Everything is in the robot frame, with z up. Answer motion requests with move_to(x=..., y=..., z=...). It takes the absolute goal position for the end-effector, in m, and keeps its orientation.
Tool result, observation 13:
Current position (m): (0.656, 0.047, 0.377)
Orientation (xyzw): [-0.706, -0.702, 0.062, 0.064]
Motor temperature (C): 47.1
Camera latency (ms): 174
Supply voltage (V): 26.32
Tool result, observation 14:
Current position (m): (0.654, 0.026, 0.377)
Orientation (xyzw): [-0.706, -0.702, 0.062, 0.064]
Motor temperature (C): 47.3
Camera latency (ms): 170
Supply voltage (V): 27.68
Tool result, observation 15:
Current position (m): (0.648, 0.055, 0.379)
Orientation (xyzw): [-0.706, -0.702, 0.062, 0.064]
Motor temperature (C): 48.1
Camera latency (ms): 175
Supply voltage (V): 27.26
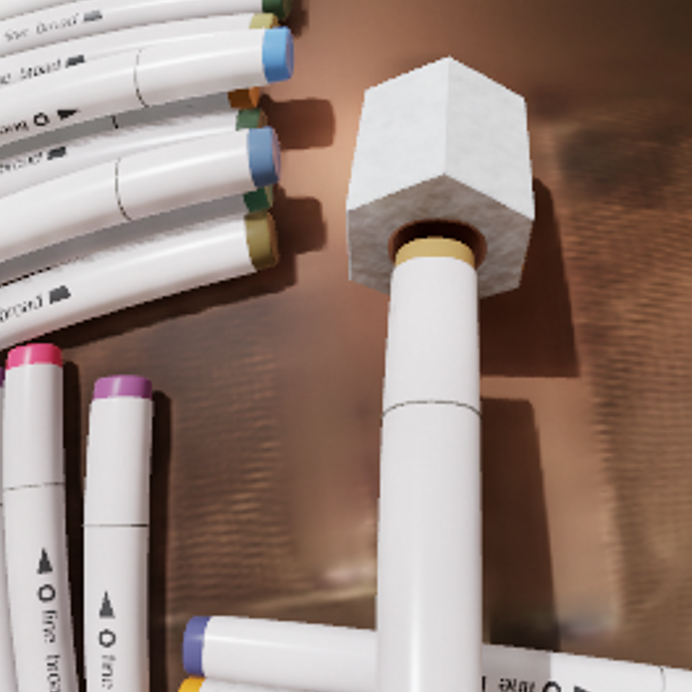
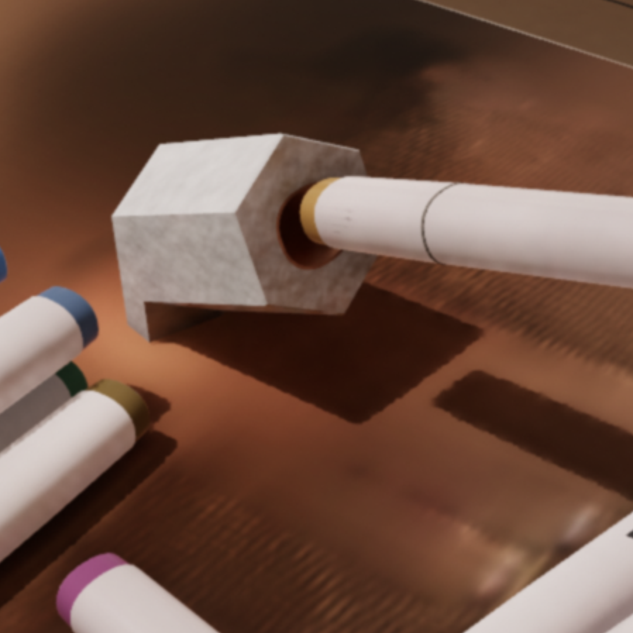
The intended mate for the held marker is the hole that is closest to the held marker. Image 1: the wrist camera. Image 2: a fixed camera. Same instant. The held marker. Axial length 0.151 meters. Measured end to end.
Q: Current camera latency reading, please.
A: 175 ms
